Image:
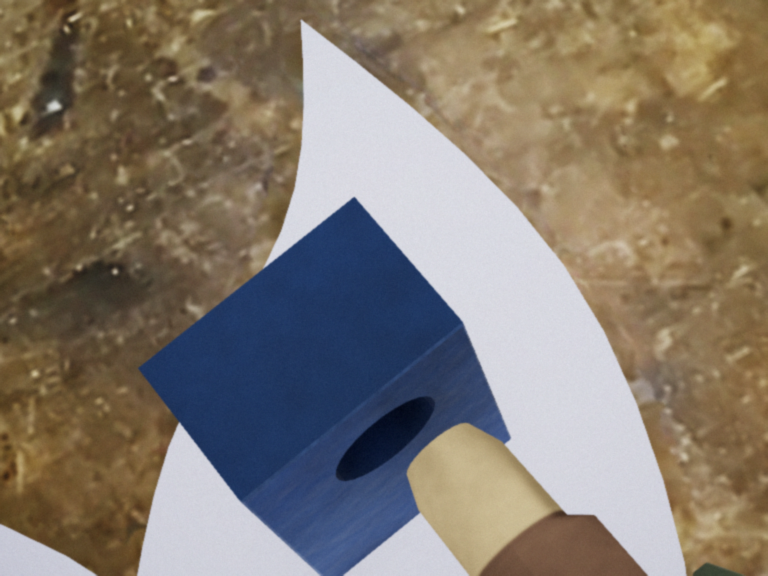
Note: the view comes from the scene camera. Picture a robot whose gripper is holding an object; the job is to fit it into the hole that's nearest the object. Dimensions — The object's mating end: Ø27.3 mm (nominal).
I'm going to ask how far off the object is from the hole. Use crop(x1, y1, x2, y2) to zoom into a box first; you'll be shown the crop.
crop(210, 236, 550, 576)
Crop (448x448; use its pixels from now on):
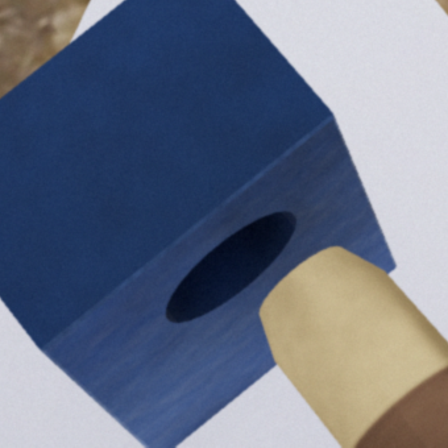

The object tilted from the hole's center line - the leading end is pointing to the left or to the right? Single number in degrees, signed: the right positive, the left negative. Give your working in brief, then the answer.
Leading end at (297, 277)
30 mm back along its center line: (410, 412)
If it were straight, that would be at (409, 412)
The difference has a component of 0.6 px to the right
At about 6.07 px/mm, that's 0.6 / 6.07 = 0.1 mm
Its rear end leans asin(0.1 / 30) = 0° that way
Answer: 0

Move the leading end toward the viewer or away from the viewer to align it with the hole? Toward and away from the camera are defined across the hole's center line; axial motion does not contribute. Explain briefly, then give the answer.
Leading end at (297, 277), hole at (231, 267)
Gap along the axis ≈ 10.5 mm
Pushed straight in, it lands at (259, 232)
Its miss has a component of 9.0 px toward the viewer
Scale that way ≈ 1.79 px/mm
Offset = 9.0 / 1.79 = 5.0 mm
Answer: away

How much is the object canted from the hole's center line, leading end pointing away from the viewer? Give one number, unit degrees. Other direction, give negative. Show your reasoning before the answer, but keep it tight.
Leading end at (297, 277)
30 mm back along its center line: (410, 412)
If it were straight, that would be at (409, 412)
The difference has a component of 0.5 px away from the viewer
At about 1.33 px/mm, that's 0.5 / 1.33 = 0.4 mm
Its rear end leans asin(0.4 / 30) = 1° that way, so its leading end points toward the viewer
Answer: -1
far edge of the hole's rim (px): (247, 286)
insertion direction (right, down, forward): [-0.60, -0.71, 0.36]
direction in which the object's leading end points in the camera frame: [-0.61, -0.71, 0.35]
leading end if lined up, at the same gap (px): (268, 312)
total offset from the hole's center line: 9.1 mm
